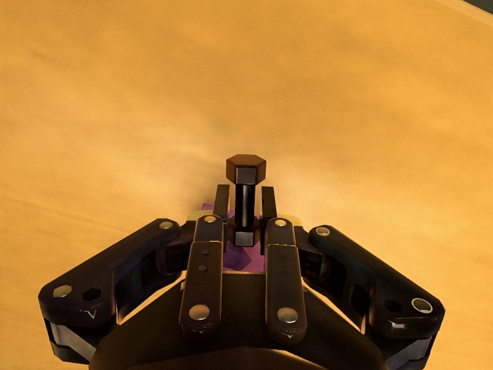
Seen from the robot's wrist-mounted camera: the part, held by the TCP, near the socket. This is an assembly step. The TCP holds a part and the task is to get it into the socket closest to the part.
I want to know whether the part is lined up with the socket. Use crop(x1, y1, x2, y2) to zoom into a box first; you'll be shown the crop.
crop(160, 110, 370, 320)
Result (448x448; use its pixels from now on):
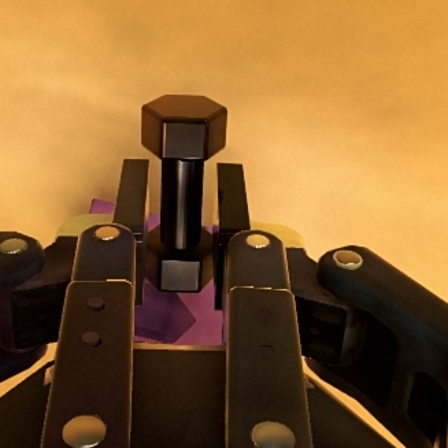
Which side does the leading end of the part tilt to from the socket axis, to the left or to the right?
right
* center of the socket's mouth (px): [149, 309]
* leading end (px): [178, 276]
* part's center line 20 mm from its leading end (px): [181, 211]
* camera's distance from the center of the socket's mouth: 21.3 cm
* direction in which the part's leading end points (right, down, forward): [-0.03, 0.92, 0.40]
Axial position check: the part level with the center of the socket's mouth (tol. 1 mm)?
no
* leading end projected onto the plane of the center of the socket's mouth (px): [165, 316]
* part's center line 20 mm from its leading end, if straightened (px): [200, 215]
